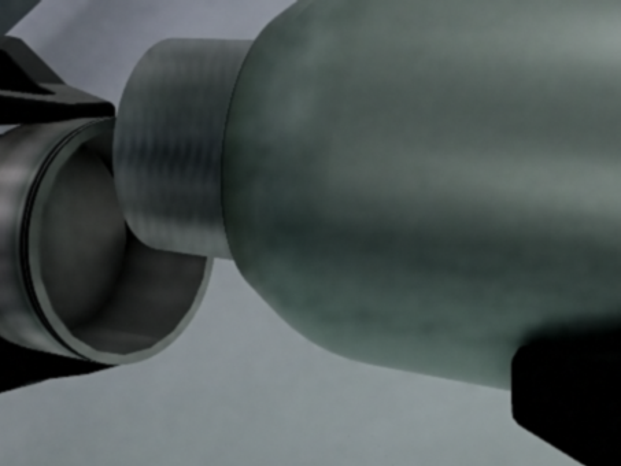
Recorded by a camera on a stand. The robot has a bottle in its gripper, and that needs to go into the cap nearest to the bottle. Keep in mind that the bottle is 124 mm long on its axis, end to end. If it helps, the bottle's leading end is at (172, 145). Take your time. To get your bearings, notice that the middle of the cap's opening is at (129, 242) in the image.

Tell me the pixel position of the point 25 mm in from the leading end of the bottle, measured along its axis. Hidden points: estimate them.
(284, 155)

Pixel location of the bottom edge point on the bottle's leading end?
(163, 249)

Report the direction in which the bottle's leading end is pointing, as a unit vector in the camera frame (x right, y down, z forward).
[-0.85, -0.16, 0.49]

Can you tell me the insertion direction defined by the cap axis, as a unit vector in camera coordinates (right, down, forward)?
[-0.70, -0.11, 0.71]

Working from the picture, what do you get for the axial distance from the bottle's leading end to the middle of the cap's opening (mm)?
8.8

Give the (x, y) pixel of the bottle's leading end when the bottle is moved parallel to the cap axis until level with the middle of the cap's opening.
(143, 146)

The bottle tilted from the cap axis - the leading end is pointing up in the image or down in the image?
up

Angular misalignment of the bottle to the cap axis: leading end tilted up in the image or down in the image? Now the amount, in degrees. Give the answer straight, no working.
4 deg up

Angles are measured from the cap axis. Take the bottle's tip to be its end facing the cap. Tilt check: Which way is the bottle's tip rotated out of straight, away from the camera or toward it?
The tip is rotated 15° toward the camera.

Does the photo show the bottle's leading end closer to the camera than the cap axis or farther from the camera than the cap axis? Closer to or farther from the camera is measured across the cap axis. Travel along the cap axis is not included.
farther

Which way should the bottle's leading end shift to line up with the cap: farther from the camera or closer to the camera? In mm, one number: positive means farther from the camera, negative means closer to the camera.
-3.2

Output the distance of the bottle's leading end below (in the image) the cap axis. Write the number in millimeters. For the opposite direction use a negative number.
-19.9

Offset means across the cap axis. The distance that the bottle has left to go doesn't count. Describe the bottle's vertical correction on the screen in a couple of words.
Move it down
